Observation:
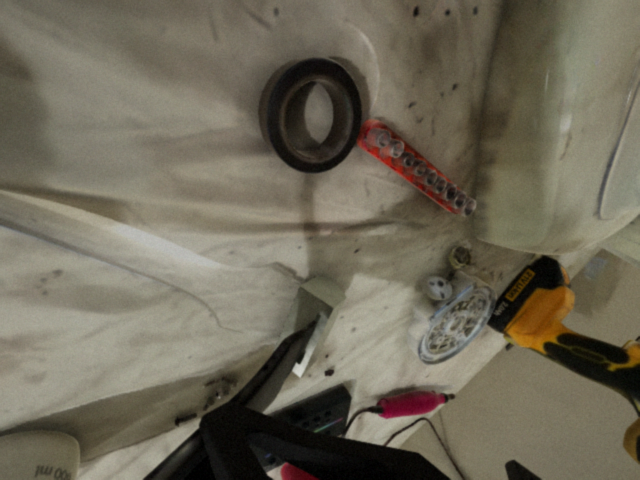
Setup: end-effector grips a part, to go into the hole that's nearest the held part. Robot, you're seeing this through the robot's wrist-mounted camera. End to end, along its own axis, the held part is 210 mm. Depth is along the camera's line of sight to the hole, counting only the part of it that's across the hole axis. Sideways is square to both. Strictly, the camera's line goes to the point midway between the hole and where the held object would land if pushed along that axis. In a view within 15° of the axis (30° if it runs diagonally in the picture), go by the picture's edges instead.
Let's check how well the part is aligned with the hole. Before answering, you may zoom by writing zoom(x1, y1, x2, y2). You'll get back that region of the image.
zoom(30, 170, 340, 480)
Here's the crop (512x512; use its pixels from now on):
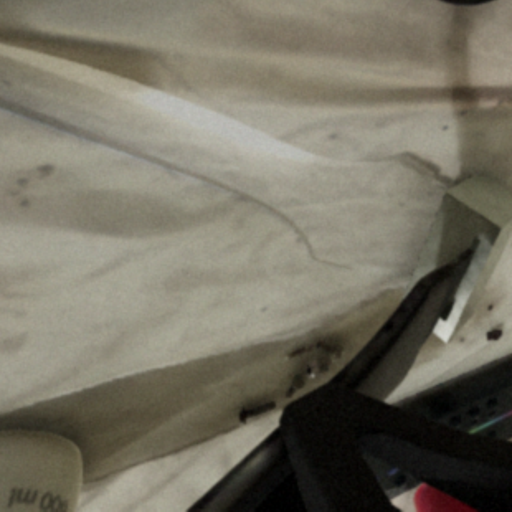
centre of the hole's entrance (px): x=459, y=280
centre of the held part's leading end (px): x=451, y=290
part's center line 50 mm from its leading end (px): x=388, y=351
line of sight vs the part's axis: 31 degrees
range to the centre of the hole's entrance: 20.8 cm
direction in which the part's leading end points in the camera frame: [0.33, -0.02, 0.94]
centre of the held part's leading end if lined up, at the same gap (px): x=449, y=289
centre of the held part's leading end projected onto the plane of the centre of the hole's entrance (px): x=460, y=281
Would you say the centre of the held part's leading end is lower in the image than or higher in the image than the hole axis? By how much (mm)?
lower, 0.6 mm
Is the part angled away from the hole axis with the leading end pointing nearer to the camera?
no
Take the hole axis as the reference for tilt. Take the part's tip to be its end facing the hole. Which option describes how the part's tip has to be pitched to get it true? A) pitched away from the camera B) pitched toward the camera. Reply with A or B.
B
